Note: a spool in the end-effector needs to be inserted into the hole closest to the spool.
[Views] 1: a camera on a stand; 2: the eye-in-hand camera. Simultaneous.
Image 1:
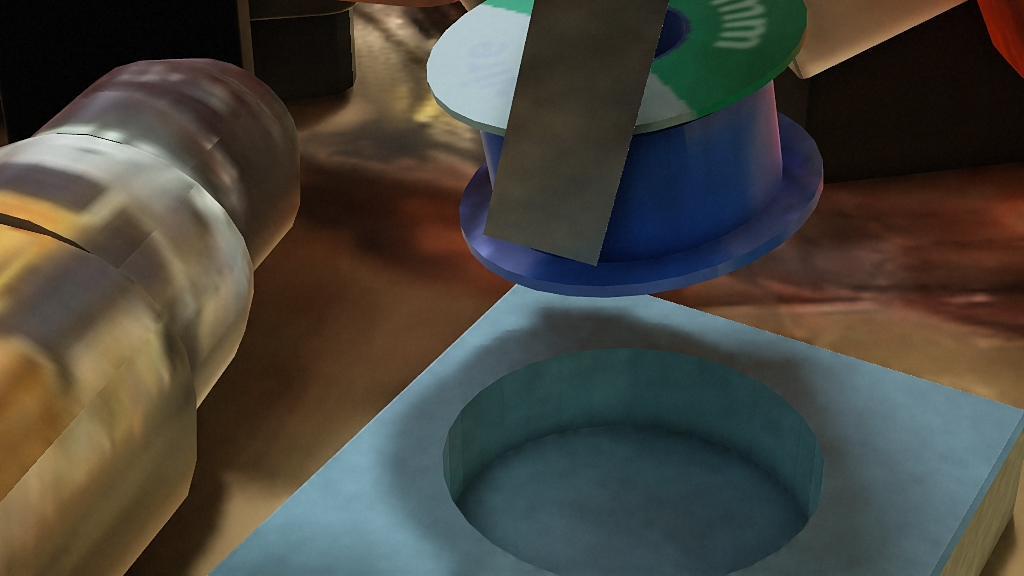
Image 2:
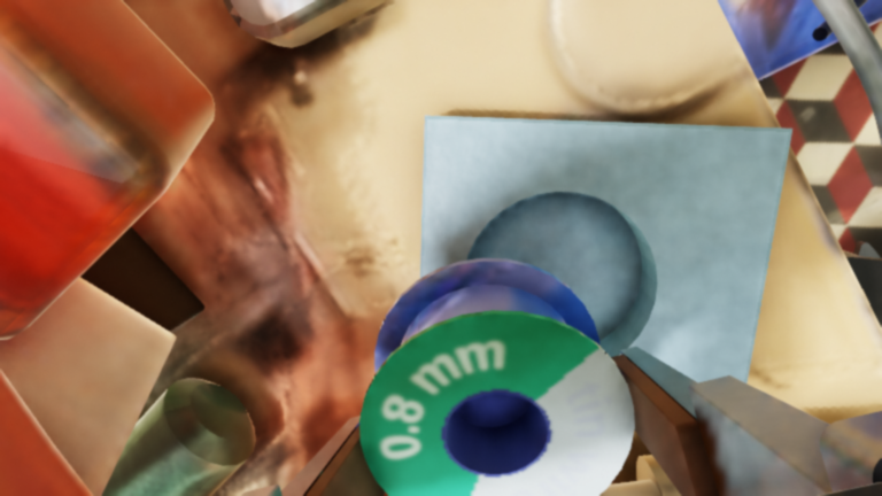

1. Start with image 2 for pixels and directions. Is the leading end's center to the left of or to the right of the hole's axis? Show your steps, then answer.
Leading end at x=486, y=360, hole at x=558, y=287
Gap along the axis ≈ 33.1 mm
Pushed straight in, it lands at x=487, y=315
Its miss has a component of 75.2 px left
Scale that way ≈ 3.25 px/mm
Offset = 75.2 / 3.25 = 23.1 mm
Final answer: left
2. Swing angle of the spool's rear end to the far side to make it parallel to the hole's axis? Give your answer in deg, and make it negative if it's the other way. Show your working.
If it were straight, the spool would be seen about 25° from end-on
It's seen about 34° from end-on
Its rear end leans 34 - 25 = 9° to the far side, so its leading end points to the near side
Final answer: -9
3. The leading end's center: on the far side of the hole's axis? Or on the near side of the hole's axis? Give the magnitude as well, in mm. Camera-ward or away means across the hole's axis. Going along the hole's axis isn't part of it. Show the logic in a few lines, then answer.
Image 2: leading end at x=486, y=360, hole at x=558, y=287
Image 1: leading end at x=640, y=193, hole at x=632, y=457
Let g be the gap along the axis, d the offset away from image 2's camera, and s the offset to the right in image 2
s ≈ -23.1 mm
In image 2 it looks 10.3 mm out along the axis: 0.31 g + 0.93 d + 0.21 s = 10.3
In image 1 it looks 40.7 mm out along the axis: 0.79 g + 0.12 d - 0.61 s = 40.7
Solving: g = 32.9 mm, d = 5.3 mm
Final answer: far side, 5.3 mm
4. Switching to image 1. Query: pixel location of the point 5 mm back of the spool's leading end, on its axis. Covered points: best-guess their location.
x=635, y=166
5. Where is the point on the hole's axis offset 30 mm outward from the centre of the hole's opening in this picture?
x=639, y=294
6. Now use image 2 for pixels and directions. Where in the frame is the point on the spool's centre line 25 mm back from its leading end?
x=495, y=427
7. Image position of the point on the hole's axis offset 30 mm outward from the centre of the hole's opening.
x=573, y=321
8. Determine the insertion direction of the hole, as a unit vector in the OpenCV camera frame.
[0.09, -0.22, 0.97]
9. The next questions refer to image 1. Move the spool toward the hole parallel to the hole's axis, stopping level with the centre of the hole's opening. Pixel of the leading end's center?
x=633, y=367
